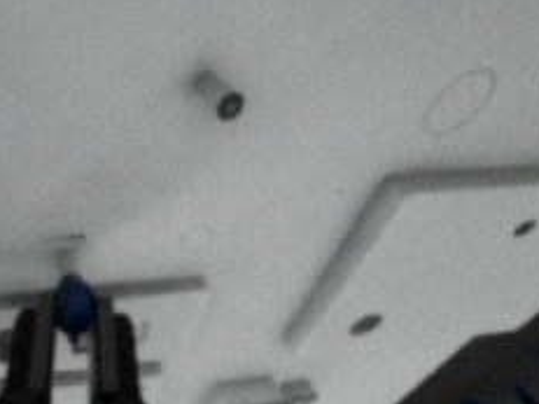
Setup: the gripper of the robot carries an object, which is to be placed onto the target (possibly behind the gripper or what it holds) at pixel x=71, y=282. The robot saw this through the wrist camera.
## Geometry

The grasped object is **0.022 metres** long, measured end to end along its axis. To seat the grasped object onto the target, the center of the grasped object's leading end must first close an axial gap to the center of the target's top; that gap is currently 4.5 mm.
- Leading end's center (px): x=74, y=291
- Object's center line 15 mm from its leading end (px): x=73, y=324
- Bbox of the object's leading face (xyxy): [54, 278, 93, 304]
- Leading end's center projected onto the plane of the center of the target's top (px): x=72, y=283
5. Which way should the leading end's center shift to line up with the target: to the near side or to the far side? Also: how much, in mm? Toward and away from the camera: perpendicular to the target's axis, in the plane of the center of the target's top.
0.4 mm to the near side
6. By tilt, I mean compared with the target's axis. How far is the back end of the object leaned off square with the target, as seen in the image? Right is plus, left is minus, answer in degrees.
-12°
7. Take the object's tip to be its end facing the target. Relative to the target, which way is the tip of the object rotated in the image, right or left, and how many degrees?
Right, 12 degrees
